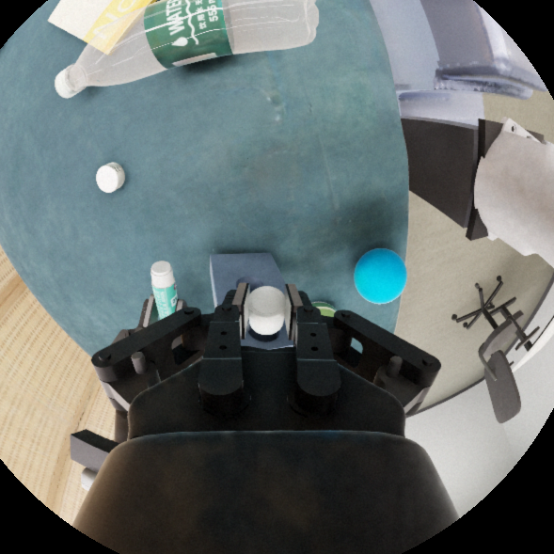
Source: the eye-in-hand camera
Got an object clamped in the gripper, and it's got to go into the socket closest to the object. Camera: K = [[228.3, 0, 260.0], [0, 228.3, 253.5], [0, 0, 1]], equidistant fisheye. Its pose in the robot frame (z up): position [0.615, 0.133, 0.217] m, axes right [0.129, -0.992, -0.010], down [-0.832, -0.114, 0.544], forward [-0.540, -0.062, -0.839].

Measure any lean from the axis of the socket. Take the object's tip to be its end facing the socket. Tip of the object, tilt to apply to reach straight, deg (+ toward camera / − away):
12°

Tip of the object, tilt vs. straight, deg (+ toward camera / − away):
-12°

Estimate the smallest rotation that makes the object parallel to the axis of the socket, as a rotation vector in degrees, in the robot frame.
[0, 11, -8]

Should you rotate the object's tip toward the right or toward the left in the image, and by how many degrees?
Toward the left, 6°

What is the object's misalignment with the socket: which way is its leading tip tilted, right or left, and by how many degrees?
Right, 6 degrees
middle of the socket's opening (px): (264, 328)
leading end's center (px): (266, 319)
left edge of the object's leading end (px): (249, 316)
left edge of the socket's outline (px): (247, 324)
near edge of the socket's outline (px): (260, 341)
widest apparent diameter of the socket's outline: 34 px
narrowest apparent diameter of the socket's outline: 26 px
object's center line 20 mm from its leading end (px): (266, 304)
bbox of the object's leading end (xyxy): [249, 305, 283, 335]
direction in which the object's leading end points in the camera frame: [0.01, 0.72, 0.69]
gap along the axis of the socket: 9 mm
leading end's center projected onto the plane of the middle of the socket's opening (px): (264, 327)
